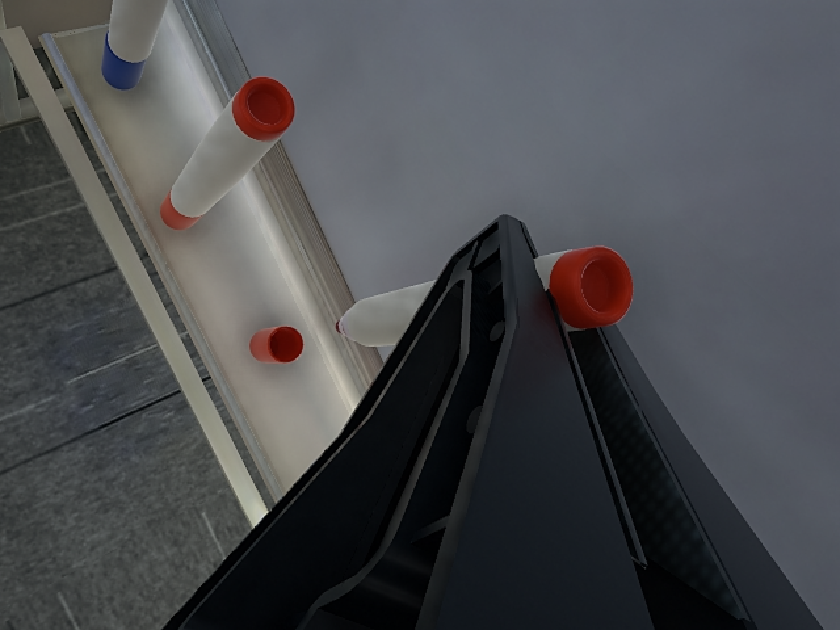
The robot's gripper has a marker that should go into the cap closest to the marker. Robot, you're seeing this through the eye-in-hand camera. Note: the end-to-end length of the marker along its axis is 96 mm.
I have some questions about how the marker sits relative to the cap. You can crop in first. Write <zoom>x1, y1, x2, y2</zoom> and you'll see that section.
<zoom>230, 270, 390, 430</zoom>
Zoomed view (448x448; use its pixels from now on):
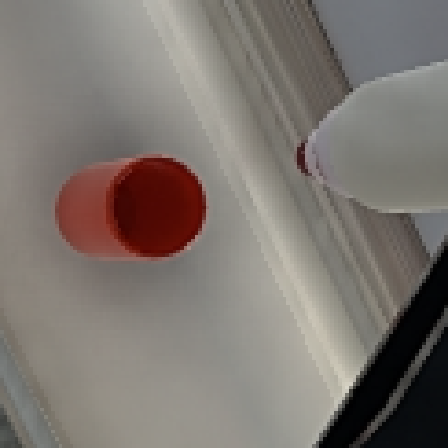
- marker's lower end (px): (304, 159)
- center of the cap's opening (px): (157, 207)
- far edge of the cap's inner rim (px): (199, 203)
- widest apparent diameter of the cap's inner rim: 88 px
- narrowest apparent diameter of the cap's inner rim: 85 px
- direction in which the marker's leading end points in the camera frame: [-0.45, 0.07, 0.89]
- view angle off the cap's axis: 15.7°
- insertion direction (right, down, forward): [-0.45, 0.05, 0.89]
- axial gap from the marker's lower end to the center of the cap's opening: 30 mm
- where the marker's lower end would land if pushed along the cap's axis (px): (203, 169)

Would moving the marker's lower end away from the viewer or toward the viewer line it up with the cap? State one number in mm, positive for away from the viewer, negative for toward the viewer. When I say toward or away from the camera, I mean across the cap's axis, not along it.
-5

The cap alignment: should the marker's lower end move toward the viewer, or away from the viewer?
toward

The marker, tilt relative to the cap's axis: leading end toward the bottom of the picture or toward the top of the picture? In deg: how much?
down, 1.0°

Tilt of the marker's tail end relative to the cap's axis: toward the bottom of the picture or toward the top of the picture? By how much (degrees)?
up, 1.0°

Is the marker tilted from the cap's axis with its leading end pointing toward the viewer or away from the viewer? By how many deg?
away, 0.1°

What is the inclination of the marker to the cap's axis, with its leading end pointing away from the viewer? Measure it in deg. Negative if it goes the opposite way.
0.1

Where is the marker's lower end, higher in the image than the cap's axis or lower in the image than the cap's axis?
higher

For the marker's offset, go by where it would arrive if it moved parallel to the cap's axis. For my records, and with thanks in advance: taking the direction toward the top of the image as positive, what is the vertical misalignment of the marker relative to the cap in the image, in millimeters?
+3 mm
